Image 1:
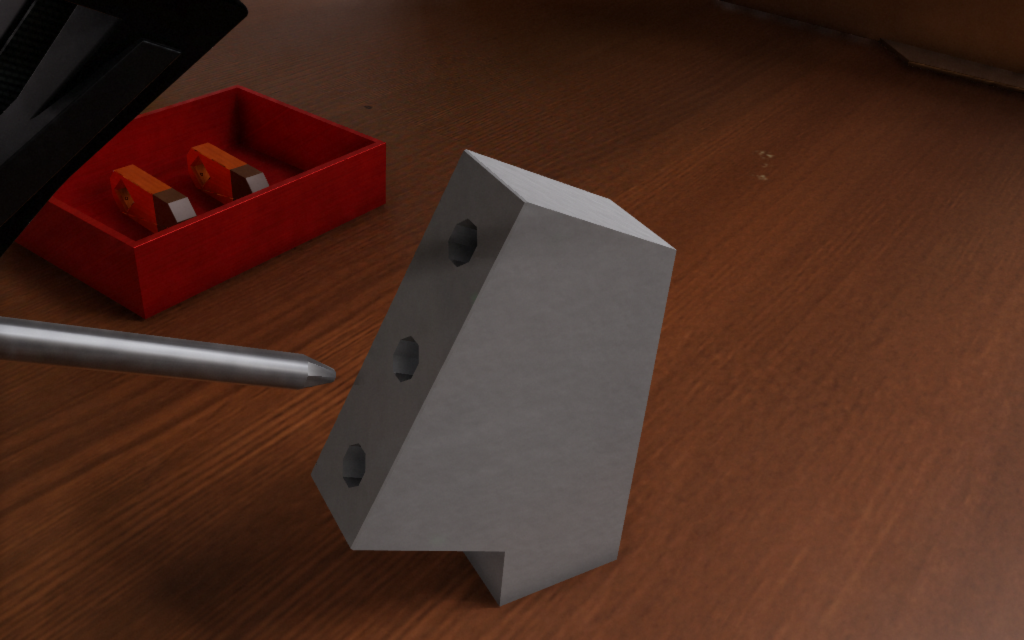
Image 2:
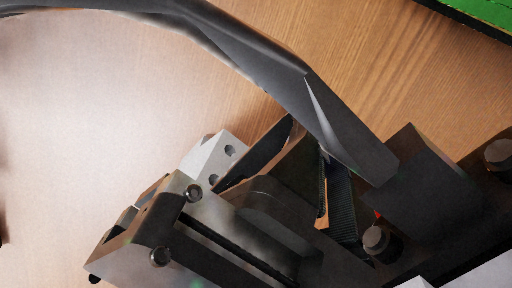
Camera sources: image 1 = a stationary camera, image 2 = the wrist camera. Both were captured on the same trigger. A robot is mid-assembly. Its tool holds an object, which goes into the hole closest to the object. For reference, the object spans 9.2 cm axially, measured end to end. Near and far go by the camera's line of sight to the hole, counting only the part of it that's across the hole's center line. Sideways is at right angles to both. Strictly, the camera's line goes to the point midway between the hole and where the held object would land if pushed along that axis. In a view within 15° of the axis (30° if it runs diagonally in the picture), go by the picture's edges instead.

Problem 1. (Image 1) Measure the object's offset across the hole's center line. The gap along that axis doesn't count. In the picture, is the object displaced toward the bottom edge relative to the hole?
Yes

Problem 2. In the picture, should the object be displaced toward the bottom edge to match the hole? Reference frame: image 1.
No

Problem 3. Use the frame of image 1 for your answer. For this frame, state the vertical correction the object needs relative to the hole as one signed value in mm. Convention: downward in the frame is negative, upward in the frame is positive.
+5.5 mm

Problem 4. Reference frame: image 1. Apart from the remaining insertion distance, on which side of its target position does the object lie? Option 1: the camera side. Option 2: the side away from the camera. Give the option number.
2

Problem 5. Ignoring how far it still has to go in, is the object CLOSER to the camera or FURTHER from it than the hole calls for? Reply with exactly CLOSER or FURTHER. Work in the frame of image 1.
FURTHER
